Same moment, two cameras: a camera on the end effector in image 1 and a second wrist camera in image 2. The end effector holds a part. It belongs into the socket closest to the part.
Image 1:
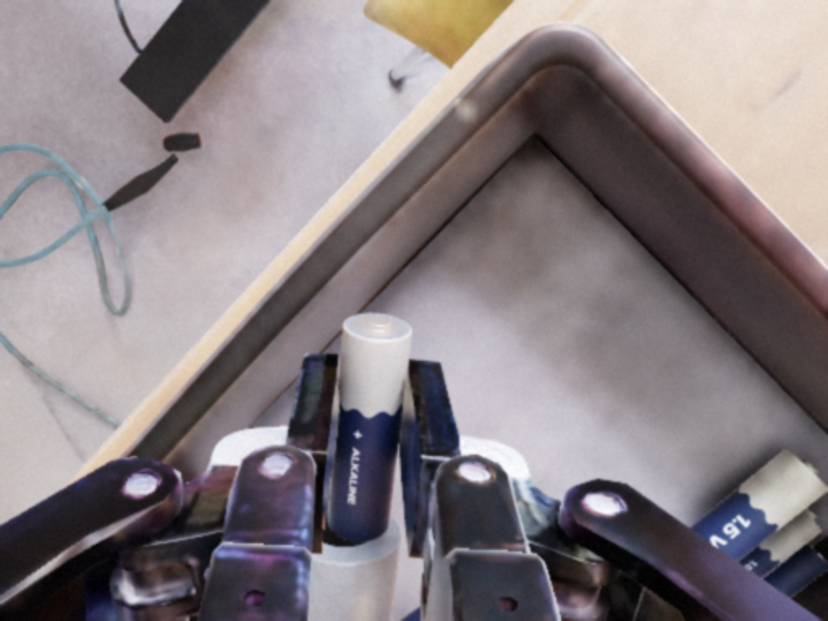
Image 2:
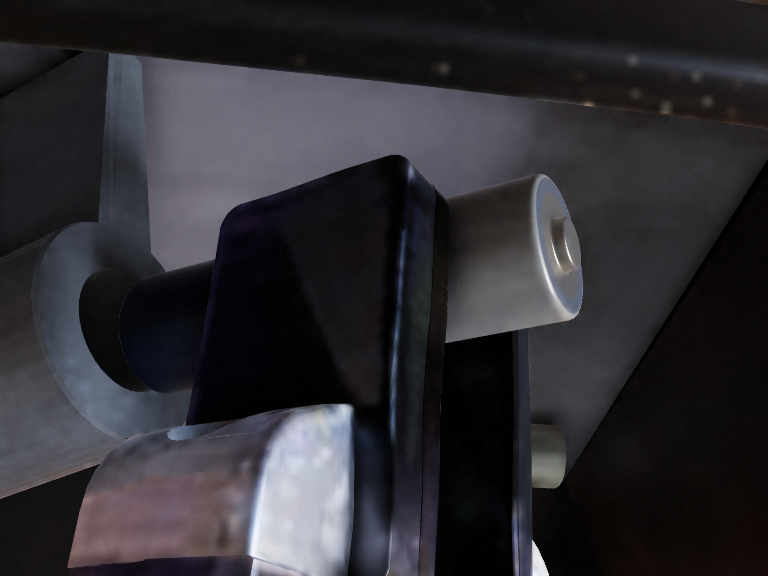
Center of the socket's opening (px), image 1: (342, 528)
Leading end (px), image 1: (358, 521)
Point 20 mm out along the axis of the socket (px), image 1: (349, 447)
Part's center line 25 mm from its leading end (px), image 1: (367, 428)
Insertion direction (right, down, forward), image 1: [-0.10, 0.97, 0.21]
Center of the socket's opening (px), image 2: (126, 329)
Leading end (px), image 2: (159, 335)
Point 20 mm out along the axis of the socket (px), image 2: (270, 270)
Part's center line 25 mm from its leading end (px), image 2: (340, 294)
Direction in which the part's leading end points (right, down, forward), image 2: [-0.88, 0.20, 0.44]
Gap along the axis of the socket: 1.9 mm
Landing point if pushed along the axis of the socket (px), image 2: (147, 340)
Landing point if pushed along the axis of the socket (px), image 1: (357, 529)
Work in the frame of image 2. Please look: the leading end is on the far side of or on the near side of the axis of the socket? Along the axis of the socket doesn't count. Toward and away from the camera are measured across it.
Far side
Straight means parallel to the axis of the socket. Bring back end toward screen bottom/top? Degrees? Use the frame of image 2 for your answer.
Toward screen top, 7°
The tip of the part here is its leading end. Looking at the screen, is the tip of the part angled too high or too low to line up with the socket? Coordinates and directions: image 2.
Too high
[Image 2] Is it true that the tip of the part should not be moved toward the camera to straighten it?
No
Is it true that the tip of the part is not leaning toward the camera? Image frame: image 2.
Yes
